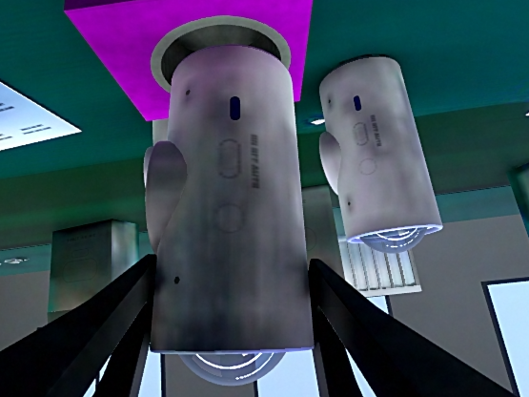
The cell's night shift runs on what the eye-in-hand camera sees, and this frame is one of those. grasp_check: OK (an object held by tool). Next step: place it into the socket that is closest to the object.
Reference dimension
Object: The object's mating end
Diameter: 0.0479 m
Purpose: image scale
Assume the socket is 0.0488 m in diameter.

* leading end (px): [232, 86]
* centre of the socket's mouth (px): [221, 68]
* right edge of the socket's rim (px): [281, 63]
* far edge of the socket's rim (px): [225, 100]
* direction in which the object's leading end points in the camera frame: [-0.02, -0.92, 0.39]
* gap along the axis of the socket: 9 mm
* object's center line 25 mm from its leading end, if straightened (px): [237, 143]
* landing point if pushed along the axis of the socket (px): [230, 68]
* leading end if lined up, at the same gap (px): [223, 87]
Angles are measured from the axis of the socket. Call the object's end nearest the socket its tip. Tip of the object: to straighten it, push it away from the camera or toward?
Toward
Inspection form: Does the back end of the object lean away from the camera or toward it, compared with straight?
The back end leans 6° toward the camera.
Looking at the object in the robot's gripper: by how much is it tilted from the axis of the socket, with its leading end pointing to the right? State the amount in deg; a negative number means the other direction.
5
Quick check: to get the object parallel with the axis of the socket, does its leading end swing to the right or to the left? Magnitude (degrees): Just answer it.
left, 5°
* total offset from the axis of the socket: 3 mm
